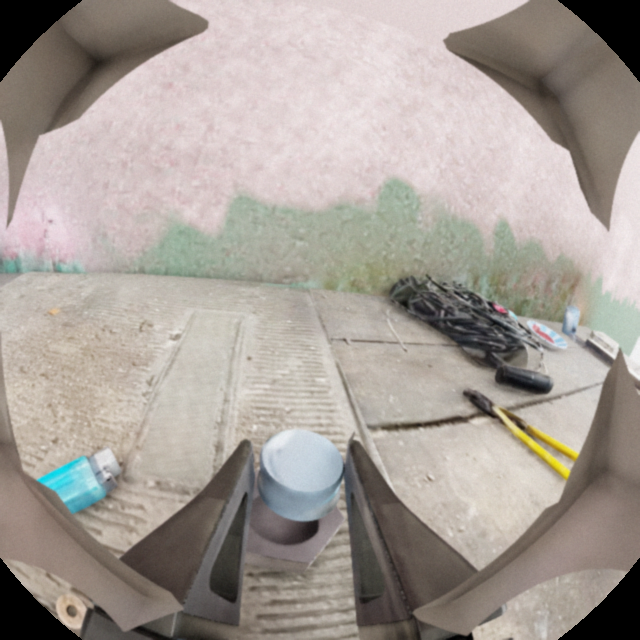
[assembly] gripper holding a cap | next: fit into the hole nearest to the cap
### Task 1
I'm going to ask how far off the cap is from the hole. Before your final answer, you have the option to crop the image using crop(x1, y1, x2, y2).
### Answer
crop(210, 430, 370, 590)
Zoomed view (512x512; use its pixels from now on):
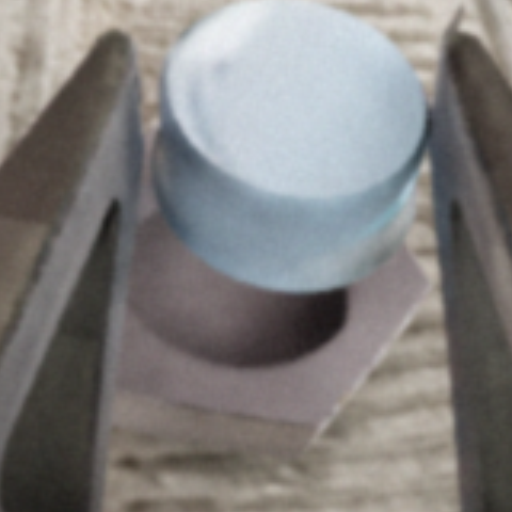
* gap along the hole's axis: 19 mm

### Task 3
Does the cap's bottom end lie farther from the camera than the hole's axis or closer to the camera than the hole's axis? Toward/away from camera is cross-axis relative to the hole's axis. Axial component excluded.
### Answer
farther
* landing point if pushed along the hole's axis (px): (268, 240)
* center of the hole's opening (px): (237, 258)

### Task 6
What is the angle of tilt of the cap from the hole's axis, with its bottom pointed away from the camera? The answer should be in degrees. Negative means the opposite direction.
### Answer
-1
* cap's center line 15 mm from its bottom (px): (301, 116)
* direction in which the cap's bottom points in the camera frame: [-0.19, 0.90, 0.40]
